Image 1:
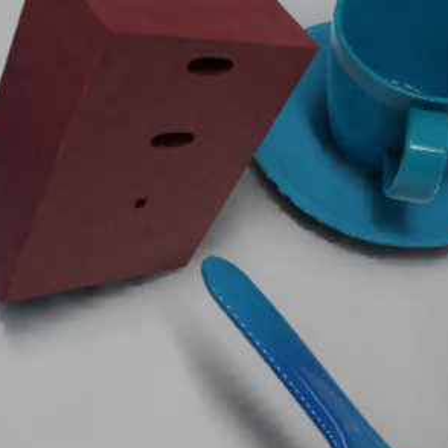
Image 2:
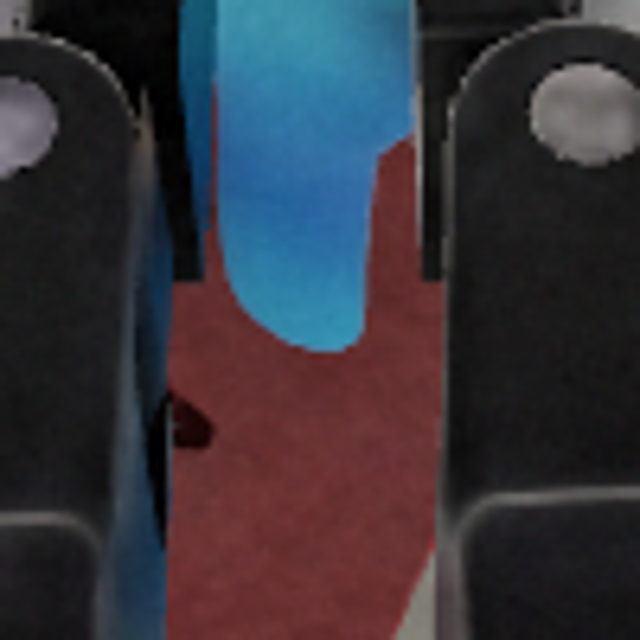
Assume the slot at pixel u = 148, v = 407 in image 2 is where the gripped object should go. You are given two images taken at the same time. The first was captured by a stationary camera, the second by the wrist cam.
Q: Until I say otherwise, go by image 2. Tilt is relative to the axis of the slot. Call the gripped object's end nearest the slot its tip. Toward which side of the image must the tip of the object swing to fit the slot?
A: Left
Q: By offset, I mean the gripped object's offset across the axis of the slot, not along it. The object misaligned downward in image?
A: No
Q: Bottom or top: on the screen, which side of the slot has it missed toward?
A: top
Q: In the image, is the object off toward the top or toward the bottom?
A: Top
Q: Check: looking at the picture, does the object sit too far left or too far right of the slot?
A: Too far right
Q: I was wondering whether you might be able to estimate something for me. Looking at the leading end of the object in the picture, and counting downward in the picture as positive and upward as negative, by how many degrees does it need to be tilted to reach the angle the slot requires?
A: -11.0°
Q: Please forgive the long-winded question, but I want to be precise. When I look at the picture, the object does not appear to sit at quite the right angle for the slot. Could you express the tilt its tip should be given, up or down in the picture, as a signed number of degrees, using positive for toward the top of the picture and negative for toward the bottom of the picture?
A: +11.0°
